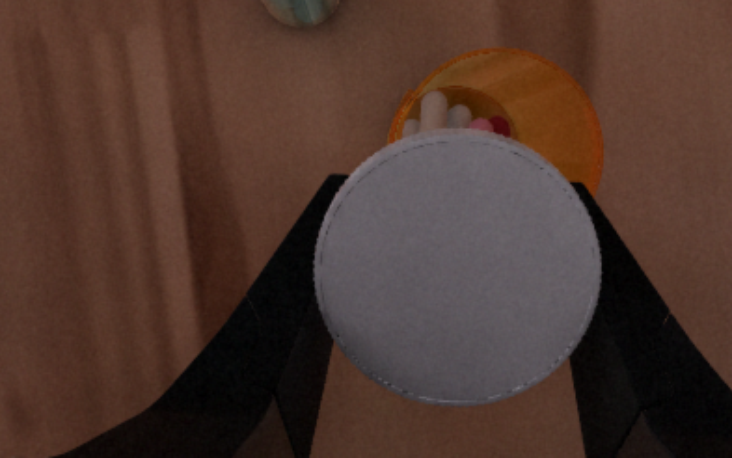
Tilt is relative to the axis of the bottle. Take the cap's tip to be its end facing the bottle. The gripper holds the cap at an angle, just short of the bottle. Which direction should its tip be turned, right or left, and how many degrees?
Left, 6 degrees
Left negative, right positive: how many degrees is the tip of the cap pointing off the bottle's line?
6°
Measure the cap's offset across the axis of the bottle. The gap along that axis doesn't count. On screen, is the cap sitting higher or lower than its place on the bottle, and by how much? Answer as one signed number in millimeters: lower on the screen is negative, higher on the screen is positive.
-18.2 mm
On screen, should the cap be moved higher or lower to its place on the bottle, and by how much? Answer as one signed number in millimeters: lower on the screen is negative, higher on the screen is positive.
+18.2 mm
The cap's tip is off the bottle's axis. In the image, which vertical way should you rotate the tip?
Down
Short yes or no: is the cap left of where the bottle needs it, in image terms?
Yes
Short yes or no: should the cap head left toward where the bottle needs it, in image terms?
No
